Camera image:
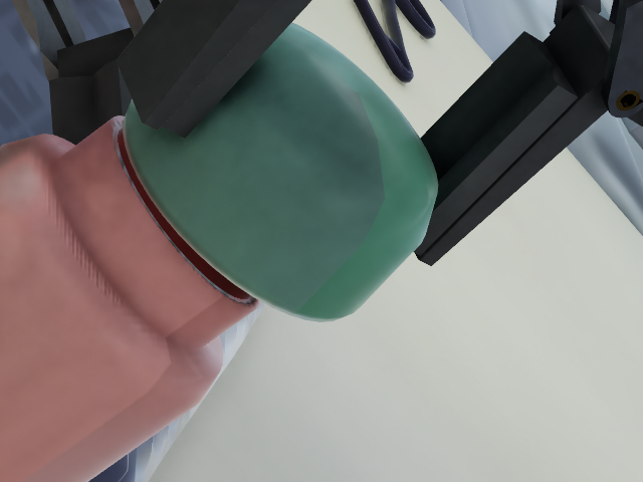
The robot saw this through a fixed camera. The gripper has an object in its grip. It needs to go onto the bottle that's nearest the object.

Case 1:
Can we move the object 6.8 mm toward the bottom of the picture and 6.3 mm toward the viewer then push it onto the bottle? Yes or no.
No. That move goes the wrong way. Tilt the object's back end 8° toward the bottom of the picture and 10° away from the viewer, pivoting on its leading end. Shift the object 6.8 mm toward the top of the picture and 6.3 mm toward the viewer. Then guide it straight on.
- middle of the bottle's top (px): (186, 212)
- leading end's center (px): (242, 208)
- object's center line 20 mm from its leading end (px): (297, 152)
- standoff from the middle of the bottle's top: 9.7 mm
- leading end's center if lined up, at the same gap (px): (219, 188)
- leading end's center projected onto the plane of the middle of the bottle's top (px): (209, 231)
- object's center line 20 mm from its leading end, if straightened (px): (309, 159)
